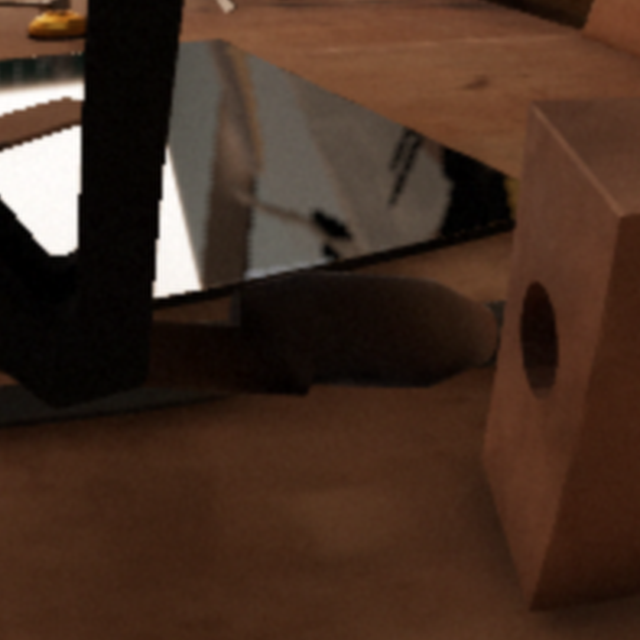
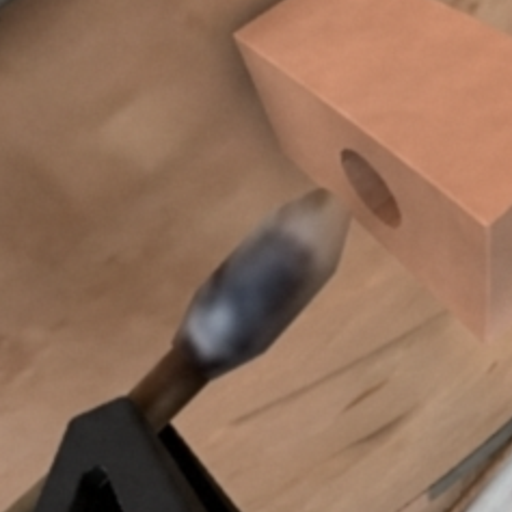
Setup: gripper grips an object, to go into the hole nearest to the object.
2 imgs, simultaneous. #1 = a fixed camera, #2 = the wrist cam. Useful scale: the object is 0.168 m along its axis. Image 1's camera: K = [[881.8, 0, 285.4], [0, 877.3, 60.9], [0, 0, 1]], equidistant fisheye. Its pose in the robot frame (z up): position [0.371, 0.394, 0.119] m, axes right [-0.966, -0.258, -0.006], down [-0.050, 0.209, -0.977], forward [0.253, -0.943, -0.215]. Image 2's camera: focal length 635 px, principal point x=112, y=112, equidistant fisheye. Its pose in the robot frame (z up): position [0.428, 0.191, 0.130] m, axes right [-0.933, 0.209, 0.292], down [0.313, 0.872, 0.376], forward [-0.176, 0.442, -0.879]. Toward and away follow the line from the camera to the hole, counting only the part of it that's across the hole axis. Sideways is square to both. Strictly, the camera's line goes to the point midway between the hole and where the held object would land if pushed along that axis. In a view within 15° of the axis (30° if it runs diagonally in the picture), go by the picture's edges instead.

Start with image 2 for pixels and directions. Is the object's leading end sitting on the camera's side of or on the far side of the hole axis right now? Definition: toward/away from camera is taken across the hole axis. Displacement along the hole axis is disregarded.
camera's side
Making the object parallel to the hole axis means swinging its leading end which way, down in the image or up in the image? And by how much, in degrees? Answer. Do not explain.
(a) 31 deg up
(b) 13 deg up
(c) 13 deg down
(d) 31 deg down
c
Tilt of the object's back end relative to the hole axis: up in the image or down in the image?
down
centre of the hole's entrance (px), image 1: x=538, y=340
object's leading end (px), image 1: x=485, y=334
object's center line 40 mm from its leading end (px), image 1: x=241, y=326
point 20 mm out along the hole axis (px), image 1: x=416, y=349
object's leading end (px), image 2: x=335, y=201
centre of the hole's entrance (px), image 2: x=370, y=188
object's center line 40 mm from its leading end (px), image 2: x=196, y=358
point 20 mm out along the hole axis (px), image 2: x=291, y=247
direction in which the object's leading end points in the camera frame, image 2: [0.69, -0.72, 0.12]
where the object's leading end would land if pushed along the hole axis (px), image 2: x=366, y=177
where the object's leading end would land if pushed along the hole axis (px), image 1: x=532, y=331
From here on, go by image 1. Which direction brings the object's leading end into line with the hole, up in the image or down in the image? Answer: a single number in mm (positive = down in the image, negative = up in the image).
2
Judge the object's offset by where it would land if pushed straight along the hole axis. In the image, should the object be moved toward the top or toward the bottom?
Bottom
